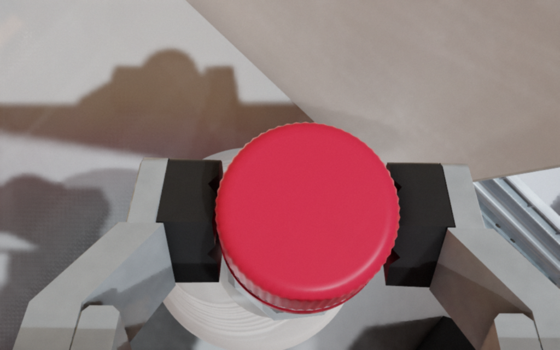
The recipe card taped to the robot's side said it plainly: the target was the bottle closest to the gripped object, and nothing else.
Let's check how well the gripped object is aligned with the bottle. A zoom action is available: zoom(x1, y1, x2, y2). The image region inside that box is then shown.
zoom(100, 10, 440, 350)
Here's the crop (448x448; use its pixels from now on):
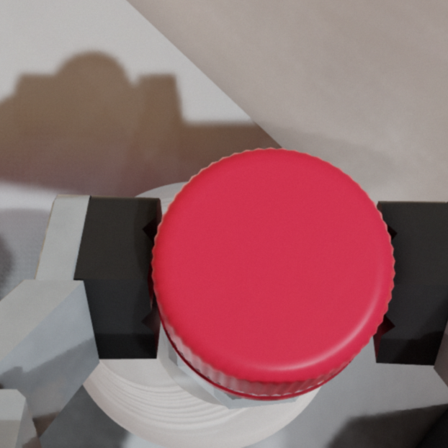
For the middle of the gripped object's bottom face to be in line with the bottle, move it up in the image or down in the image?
down
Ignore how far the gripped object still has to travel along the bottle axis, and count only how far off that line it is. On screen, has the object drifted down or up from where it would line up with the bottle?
Up
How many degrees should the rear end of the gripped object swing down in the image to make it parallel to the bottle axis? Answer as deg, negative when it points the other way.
11
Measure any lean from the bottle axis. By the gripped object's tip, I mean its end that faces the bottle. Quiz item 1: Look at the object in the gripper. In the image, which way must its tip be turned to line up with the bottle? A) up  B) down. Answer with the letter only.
A
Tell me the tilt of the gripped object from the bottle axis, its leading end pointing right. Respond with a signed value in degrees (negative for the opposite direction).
8
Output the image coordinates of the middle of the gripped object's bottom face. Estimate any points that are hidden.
(265, 291)
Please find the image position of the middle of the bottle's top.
(255, 324)
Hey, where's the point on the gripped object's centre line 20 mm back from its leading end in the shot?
(273, 261)
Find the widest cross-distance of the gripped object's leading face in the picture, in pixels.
215 px
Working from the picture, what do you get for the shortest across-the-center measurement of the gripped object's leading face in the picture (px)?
209 px
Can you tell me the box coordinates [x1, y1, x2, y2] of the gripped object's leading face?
[158, 189, 372, 400]
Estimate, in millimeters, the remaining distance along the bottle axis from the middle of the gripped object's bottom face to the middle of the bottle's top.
Can't tell exactly when looking along the axis: probably 0 to 7 mm. A side view would help.
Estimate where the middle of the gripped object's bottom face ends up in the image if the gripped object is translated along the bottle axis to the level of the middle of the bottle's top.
(259, 291)
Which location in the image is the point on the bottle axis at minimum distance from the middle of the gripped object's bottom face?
(260, 325)
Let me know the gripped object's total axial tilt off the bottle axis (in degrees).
13 degrees
